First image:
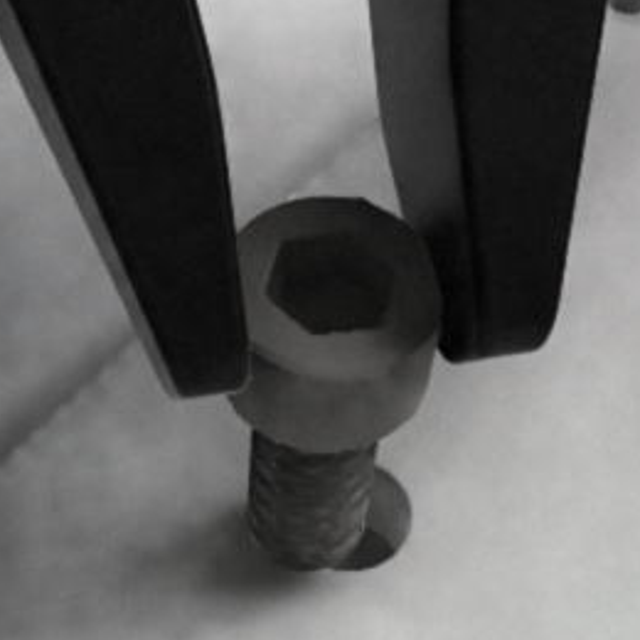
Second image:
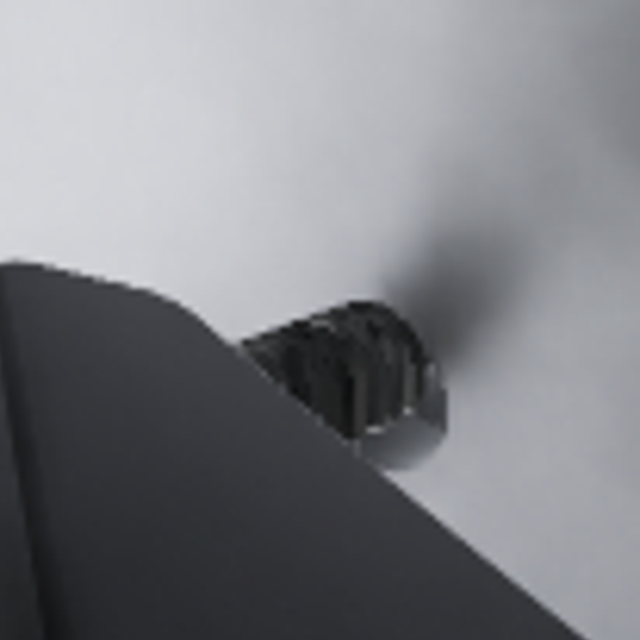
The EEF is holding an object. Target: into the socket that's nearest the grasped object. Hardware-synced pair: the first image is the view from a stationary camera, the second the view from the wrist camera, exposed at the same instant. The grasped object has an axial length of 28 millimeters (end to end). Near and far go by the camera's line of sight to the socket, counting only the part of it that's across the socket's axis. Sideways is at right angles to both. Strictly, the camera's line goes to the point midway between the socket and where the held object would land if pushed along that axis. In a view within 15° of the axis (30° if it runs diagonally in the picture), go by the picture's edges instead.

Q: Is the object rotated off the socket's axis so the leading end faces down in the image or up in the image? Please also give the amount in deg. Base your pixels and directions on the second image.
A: Down, 2 degrees
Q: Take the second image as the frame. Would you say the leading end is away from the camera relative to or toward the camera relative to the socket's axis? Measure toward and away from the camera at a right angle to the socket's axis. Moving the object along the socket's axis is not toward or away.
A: Toward
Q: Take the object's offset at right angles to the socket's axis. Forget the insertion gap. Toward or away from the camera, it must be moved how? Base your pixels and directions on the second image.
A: Away from the camera
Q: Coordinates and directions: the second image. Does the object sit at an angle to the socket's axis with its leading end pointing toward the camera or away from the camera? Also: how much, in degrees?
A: Toward, 3 degrees
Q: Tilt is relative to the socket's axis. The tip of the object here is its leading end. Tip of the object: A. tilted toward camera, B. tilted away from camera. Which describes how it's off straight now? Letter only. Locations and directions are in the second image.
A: A
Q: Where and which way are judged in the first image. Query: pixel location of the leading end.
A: (305, 520)
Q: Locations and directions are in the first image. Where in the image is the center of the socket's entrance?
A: (348, 513)
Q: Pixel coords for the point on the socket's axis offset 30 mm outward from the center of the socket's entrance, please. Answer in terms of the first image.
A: (363, 246)
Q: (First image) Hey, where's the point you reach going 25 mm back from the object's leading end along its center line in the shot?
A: (327, 315)
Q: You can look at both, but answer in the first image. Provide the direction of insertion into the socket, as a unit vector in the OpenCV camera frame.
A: [0.01, 0.68, 0.73]
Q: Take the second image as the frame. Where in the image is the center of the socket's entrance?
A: (385, 405)
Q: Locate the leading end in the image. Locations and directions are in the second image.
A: (372, 361)
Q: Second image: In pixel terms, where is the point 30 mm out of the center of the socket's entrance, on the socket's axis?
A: (98, 555)
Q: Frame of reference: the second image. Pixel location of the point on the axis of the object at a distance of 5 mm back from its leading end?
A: (327, 380)
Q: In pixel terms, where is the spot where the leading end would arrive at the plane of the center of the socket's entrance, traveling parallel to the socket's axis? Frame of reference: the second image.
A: (396, 349)
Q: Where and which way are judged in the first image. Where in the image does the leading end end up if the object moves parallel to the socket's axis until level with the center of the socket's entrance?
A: (304, 543)
